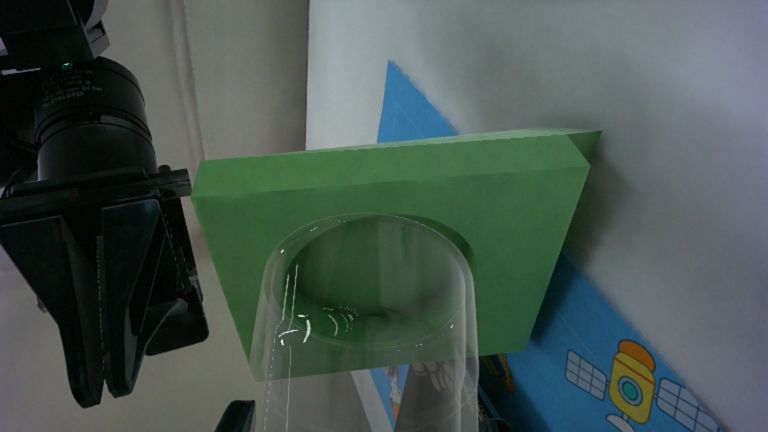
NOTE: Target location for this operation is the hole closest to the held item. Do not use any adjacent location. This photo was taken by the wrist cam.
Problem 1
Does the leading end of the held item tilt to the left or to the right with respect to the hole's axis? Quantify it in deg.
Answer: right, 8°
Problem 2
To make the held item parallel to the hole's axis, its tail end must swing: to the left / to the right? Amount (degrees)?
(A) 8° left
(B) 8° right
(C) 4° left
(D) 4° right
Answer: B
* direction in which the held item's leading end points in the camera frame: [0.01, -0.65, 0.76]
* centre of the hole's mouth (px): (382, 286)
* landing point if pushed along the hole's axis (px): (365, 270)
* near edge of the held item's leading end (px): (356, 211)
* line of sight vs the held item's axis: 49°
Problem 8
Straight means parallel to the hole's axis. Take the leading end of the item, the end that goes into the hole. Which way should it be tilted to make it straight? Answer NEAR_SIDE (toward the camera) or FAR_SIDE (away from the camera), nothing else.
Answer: NEAR_SIDE
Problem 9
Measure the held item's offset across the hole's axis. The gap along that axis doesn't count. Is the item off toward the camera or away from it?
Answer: toward
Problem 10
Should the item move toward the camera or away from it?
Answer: away
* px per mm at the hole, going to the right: 2.3
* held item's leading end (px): (368, 290)
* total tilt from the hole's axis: 8°
